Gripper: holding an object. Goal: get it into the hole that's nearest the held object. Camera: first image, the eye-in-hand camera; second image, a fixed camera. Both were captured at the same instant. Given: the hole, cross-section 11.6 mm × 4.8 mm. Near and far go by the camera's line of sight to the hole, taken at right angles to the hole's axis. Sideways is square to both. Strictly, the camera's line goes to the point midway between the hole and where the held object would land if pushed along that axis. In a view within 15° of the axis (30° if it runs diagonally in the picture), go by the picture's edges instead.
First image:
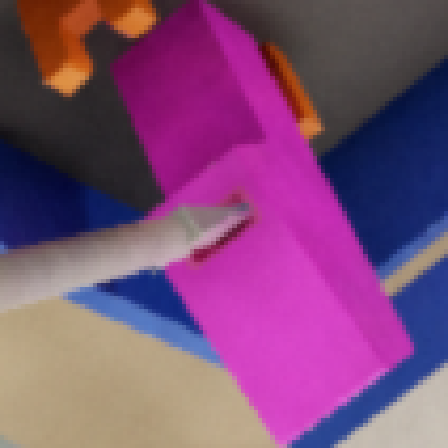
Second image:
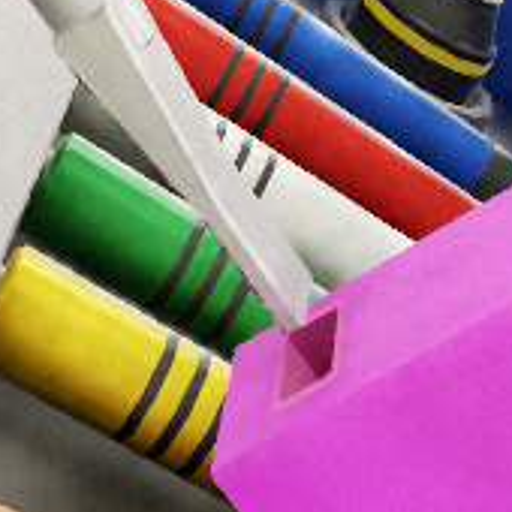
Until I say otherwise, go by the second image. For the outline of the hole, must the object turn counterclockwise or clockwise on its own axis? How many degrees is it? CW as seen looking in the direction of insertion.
0°
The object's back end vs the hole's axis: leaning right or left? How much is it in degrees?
0°
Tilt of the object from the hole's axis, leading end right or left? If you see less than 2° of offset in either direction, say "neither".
neither
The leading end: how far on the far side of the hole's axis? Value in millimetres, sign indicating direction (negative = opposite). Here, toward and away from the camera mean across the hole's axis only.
2.4
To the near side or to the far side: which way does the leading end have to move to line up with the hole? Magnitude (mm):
near side, 2.4 mm
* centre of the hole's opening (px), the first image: (216, 228)
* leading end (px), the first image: (227, 223)
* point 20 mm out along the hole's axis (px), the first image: (168, 242)
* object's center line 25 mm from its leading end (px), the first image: (169, 238)
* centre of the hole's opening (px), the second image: (309, 353)
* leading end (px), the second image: (300, 308)
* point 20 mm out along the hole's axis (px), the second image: (148, 131)
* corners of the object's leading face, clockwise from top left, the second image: (294, 291), (315, 278), (307, 327), (286, 339)
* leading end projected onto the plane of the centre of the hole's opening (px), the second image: (318, 333)
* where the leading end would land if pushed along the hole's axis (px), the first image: (233, 222)
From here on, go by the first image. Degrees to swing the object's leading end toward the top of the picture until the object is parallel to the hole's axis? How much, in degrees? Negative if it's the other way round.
0
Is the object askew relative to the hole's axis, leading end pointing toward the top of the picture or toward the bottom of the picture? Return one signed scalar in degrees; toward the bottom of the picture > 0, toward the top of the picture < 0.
0
